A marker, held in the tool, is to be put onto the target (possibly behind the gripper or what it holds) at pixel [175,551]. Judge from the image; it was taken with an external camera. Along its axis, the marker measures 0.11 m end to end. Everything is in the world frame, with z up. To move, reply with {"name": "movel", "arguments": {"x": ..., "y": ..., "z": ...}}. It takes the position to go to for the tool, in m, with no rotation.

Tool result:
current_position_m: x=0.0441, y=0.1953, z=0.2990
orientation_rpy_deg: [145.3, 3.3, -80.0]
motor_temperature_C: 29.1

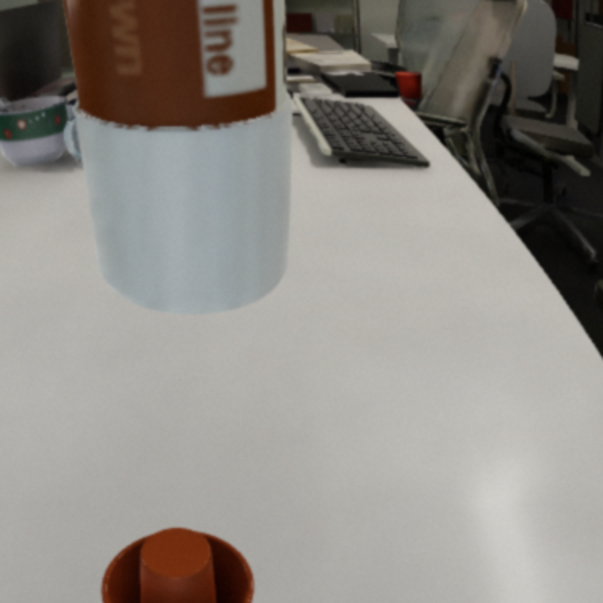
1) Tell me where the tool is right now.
x=0.0441, y=0.1953, z=0.2990
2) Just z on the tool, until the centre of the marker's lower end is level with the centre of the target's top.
{"name": "movel", "arguments": {"x": 0.0441, "y": 0.1953, "z": 0.2657}}
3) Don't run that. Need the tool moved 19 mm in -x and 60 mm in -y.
{"name": "movel", "arguments": {"x": 0.0251, "y": 0.1353, "z": 0.2990}}
